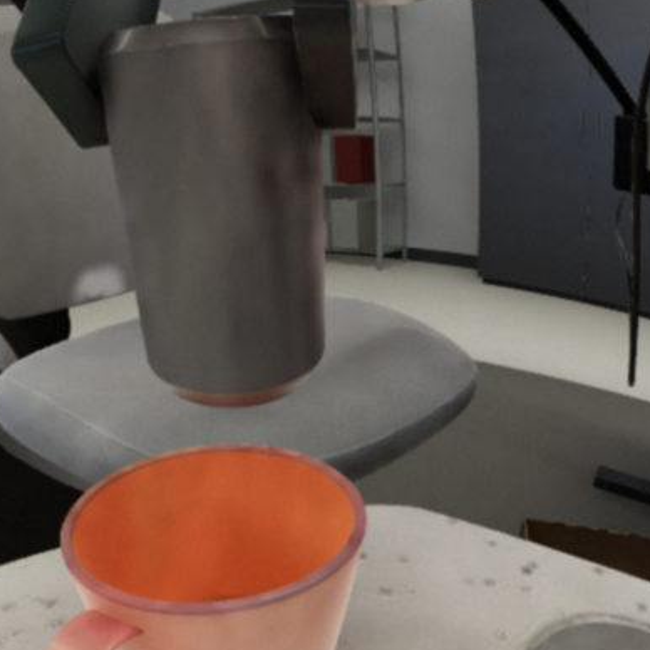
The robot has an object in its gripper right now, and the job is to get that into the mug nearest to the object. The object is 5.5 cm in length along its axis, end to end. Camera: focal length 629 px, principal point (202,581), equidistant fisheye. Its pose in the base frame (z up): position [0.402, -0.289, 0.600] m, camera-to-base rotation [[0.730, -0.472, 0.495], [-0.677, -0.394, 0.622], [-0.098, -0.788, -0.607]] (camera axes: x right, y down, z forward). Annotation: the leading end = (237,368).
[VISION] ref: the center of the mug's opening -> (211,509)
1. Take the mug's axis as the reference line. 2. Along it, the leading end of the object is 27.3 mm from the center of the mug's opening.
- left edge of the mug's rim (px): (72,523)
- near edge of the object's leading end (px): (243,409)
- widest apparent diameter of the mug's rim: 284 px
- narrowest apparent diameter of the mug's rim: 150 px
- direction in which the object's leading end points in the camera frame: [0.10, 0.65, 0.75]
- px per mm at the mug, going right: 5.4
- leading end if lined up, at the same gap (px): (195,369)
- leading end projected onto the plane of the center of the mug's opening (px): (247,510)
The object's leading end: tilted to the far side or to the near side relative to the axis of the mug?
far side
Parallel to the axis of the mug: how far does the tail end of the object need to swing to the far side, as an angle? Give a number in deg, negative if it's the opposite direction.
12
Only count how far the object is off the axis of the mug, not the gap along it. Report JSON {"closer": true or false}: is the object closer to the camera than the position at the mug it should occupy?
{"closer": true}
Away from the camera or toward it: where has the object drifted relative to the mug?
Toward it
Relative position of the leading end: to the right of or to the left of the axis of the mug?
right
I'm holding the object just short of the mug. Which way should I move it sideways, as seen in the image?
Left.
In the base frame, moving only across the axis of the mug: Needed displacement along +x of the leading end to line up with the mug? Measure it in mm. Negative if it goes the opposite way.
-4.0
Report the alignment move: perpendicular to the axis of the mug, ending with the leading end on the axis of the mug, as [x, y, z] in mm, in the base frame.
[-4.0, 5.6, 0.0]
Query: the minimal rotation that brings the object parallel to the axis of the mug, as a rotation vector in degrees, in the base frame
[-8, 8, 0]
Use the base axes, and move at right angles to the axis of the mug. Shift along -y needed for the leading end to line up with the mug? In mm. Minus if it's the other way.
-5.6
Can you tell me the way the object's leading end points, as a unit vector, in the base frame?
[0.14, 0.14, -0.98]
